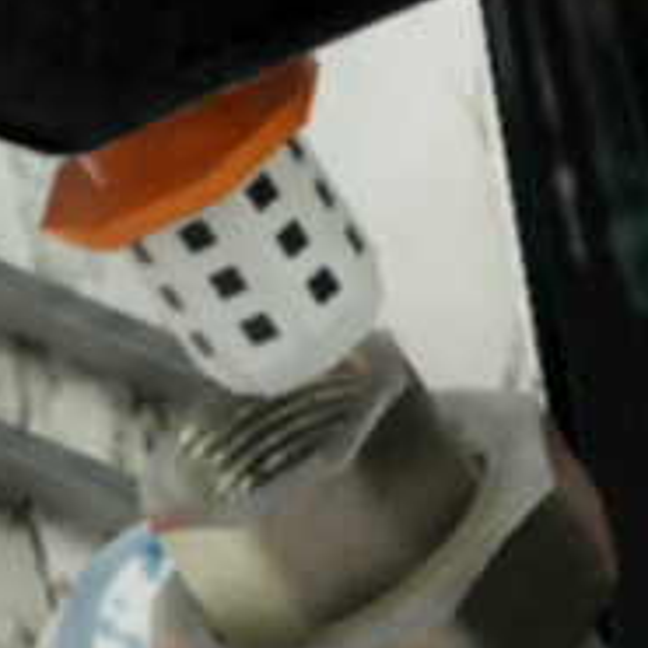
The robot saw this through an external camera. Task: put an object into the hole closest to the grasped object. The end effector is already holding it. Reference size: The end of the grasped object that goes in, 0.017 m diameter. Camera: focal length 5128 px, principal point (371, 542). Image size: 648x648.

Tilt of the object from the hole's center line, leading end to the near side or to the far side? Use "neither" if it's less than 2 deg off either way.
near side
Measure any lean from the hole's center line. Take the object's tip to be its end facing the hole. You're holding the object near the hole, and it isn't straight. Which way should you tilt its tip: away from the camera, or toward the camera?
away
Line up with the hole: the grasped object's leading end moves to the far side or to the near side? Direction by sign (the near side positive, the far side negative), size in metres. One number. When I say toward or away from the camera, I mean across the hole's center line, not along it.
0.0001
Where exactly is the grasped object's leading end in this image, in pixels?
(311, 344)
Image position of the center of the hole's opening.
(265, 423)
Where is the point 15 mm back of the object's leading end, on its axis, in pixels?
(221, 208)
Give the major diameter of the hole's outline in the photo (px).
219
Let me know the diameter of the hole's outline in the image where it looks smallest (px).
97
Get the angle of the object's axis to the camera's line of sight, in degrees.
68
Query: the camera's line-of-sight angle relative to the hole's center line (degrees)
64
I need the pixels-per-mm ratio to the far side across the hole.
5.1
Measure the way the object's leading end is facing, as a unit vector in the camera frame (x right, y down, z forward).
[0.51, 0.76, 0.41]
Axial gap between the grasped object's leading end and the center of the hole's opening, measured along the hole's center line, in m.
0.0037 m
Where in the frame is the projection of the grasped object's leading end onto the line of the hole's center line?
(243, 391)
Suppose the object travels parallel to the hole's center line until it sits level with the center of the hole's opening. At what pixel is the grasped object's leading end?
(333, 376)
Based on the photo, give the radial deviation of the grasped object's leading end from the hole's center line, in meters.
0.0071
